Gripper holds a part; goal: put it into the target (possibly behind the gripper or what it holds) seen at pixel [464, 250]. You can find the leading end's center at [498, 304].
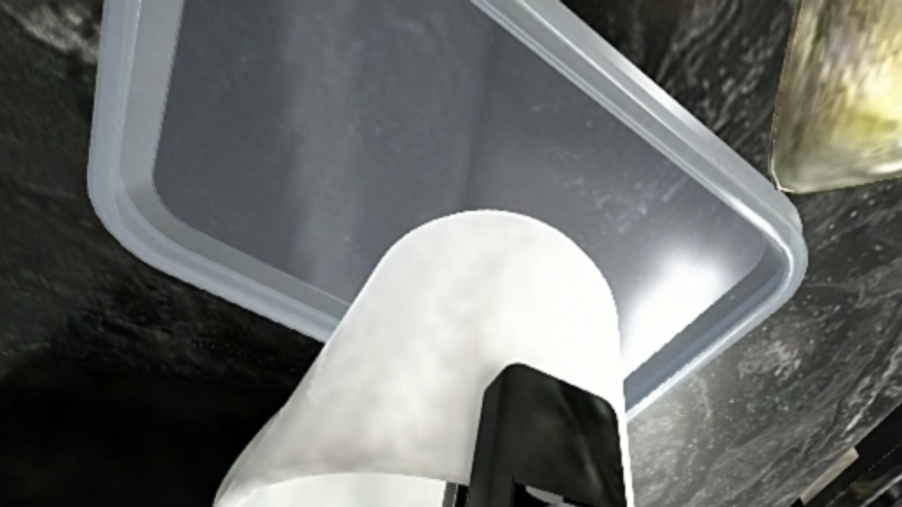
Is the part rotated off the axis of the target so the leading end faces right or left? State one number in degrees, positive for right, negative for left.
4
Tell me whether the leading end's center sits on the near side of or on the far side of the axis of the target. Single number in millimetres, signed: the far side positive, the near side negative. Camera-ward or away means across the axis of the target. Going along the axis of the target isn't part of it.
9.4
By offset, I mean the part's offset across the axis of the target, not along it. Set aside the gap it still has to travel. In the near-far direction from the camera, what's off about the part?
It's too far from the camera.
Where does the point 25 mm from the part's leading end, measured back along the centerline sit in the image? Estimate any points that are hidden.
[485, 355]
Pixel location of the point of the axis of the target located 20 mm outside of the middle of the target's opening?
[455, 285]
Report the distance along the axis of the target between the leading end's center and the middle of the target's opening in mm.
13.5 mm
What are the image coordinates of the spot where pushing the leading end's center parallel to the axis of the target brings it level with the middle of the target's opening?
[501, 280]
